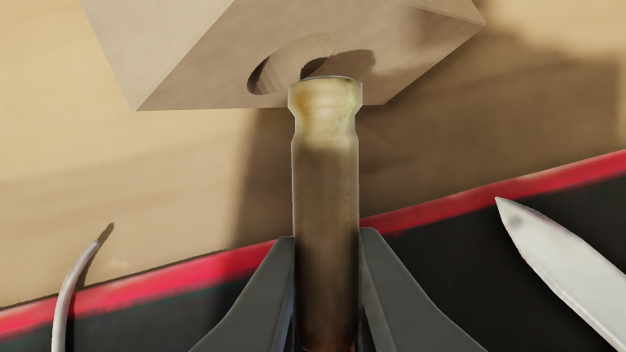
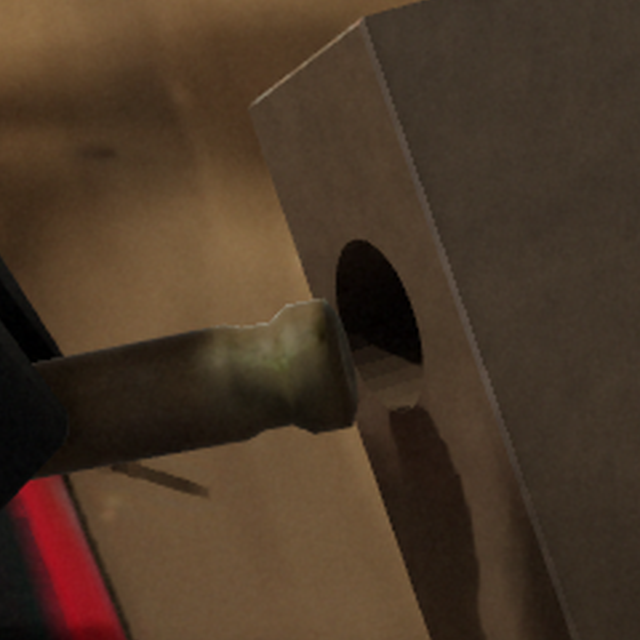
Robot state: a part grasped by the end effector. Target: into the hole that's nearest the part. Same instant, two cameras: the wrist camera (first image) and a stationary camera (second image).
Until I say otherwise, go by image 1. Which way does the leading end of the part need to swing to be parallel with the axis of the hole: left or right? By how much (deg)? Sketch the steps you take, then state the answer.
Leading end at (324, 80)
50 mm back along its center line: (336, 335)
If it were straight, that would be at (454, 311)
The difference has a component of 118.5 px left
At about 5.34 px/mm, that's 118.5 / 5.34 = 22.2 mm
Its rear end leans asin(22.2 / 50) = 26° that way, so its leading end points right
So: 26° left
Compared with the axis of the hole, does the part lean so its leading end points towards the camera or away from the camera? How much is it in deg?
8° towards
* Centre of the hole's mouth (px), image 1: (291, 65)
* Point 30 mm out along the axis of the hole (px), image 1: (363, 196)
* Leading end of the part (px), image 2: (348, 359)
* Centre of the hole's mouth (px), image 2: (378, 325)
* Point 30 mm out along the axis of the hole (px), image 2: (122, 405)
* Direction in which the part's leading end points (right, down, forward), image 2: [0.97, -0.22, -0.07]
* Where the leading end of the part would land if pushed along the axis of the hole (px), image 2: (398, 344)
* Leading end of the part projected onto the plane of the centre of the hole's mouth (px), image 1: (310, 55)
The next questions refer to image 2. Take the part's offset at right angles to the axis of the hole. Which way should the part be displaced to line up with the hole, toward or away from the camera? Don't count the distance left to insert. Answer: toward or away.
away
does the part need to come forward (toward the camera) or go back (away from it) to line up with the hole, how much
back, 3.6 mm
